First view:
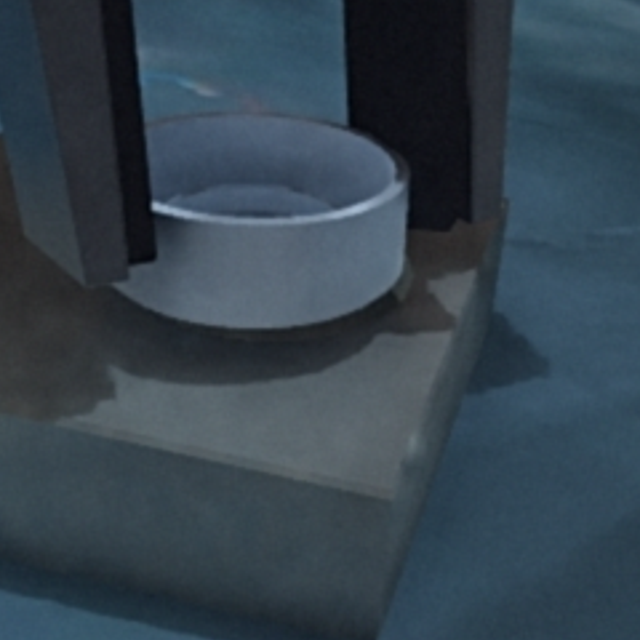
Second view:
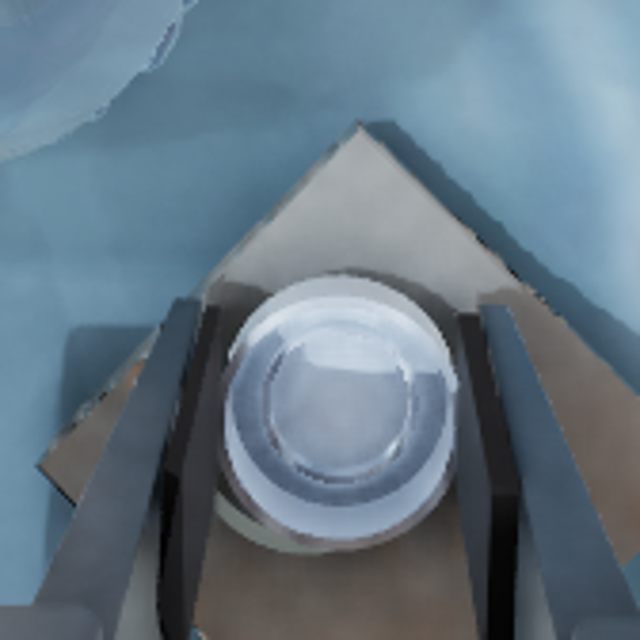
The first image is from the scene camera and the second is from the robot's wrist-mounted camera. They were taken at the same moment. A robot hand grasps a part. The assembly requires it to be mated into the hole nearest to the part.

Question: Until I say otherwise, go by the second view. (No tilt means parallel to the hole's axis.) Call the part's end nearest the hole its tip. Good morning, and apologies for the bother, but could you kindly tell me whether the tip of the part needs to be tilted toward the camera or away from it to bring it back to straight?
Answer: Away

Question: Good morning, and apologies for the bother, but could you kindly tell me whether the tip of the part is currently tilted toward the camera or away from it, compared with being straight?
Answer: Toward

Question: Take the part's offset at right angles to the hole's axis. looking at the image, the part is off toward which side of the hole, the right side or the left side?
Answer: the right side

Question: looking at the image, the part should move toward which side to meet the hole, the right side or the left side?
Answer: the left side

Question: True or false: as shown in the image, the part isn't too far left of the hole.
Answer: True

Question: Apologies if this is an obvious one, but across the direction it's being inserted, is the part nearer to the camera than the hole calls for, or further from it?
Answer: nearer

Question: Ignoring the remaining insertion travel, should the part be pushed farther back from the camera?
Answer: Yes.
